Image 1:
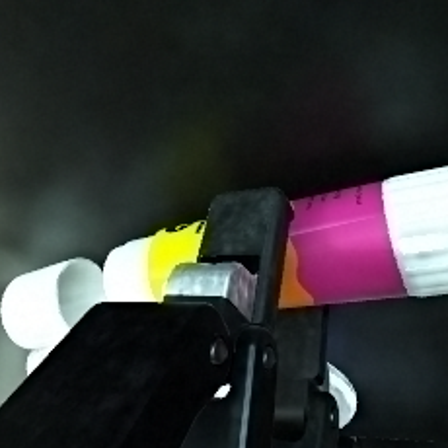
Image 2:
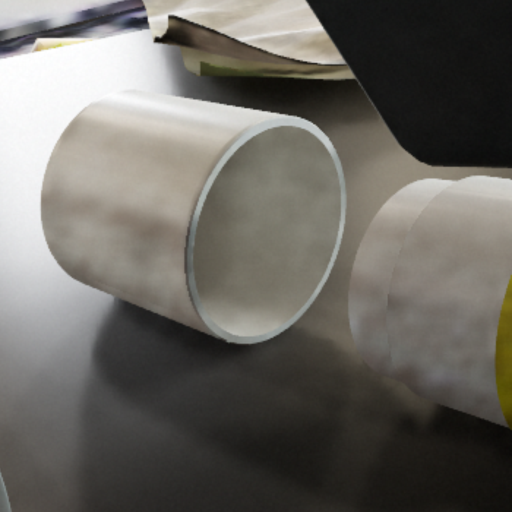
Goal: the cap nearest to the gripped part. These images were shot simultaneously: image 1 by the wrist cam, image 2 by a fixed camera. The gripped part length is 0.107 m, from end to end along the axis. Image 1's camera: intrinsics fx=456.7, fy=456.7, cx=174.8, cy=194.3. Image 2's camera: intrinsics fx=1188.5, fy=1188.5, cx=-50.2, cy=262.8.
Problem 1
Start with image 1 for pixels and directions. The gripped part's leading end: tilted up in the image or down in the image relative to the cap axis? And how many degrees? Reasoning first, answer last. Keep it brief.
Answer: Leading end at [125, 280]
50 mm back along its center line: [256, 259]
If it were straight, that would be at [255, 247]
The difference has a component of 12.0 px down in the image
At about 3.4 px/mm, that's 12.0 / 3.4 = 3.5 mm
Its rear end leans asin(3.5 / 50) = 4° that way, so its leading end points up in the image
So: 4° up

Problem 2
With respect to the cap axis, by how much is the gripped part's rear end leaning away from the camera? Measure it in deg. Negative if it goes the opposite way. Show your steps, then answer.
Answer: Leading end at [125, 280]
50 mm back along its center line: [256, 259]
If it were straight, that would be at [255, 247]
The difference has a component of 1.5 px towards the camera
At about 1.21 px/mm, that's 1.5 / 1.21 = 1.2 mm
Its rear end leans asin(1.2 / 50) = 1° that way, so its leading end points away from the camera
So: -1

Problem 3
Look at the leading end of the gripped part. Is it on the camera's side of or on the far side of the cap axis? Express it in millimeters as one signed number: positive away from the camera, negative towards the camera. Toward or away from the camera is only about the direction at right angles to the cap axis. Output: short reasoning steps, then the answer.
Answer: Image 1: leading end at [125, 280], cap at [85, 297]
Image 2: leading end at [413, 278], cap at [270, 233]
Let g be the gap along the axis, d the offset away from image 1's camera, and s the offset downward in image 1
s ≈ -2.7 mm
In image 1 it looks 14.4 mm out along the axis: 0.74 g + 0.67 d + 0.01 s = 14.4
In image 2 it looks 0.6 mm across the axis (down is positive): 0.94 d - 0.35 s = 0.6
Solving: g = 19.8 mm, d = -0.4 mm
So: -0.4
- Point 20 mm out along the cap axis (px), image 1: [127, 287]
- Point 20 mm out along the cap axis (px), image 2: [404, 271]
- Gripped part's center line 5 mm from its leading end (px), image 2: [450, 287]
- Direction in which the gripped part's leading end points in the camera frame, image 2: [-0.53, -0.19, 0.83]
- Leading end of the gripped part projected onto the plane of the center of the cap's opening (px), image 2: [281, 240]
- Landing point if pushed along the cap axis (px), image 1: [83, 290]

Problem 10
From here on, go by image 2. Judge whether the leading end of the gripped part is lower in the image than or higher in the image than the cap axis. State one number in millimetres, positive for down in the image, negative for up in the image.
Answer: +0.6

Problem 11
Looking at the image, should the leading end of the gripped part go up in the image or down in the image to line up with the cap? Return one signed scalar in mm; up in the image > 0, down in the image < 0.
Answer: +0.6
